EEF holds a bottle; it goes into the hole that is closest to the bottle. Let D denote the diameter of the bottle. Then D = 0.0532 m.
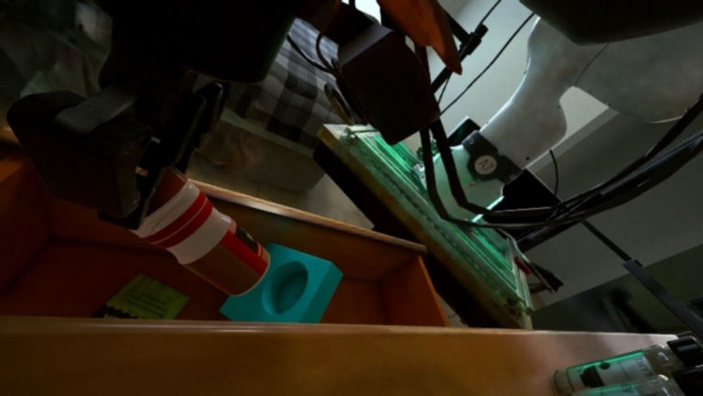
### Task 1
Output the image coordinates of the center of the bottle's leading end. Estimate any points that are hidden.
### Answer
[249, 272]

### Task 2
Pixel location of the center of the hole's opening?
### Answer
[284, 285]

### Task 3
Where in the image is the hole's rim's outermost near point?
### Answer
[301, 296]

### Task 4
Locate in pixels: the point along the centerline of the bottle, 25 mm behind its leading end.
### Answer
[233, 259]

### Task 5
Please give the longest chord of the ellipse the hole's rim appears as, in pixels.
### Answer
60

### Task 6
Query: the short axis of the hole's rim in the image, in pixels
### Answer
37

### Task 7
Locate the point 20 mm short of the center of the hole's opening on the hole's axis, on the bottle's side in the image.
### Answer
[273, 277]

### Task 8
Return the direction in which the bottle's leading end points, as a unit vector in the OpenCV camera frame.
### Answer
[0.39, 0.70, 0.60]

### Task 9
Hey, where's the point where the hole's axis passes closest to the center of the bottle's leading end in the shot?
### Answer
[268, 274]

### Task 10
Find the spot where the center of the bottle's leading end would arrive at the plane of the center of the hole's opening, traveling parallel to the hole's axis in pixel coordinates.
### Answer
[266, 283]

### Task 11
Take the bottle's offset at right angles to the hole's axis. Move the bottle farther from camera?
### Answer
No

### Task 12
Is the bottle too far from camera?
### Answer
Yes

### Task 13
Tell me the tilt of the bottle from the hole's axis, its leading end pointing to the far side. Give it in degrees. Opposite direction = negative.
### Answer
-1
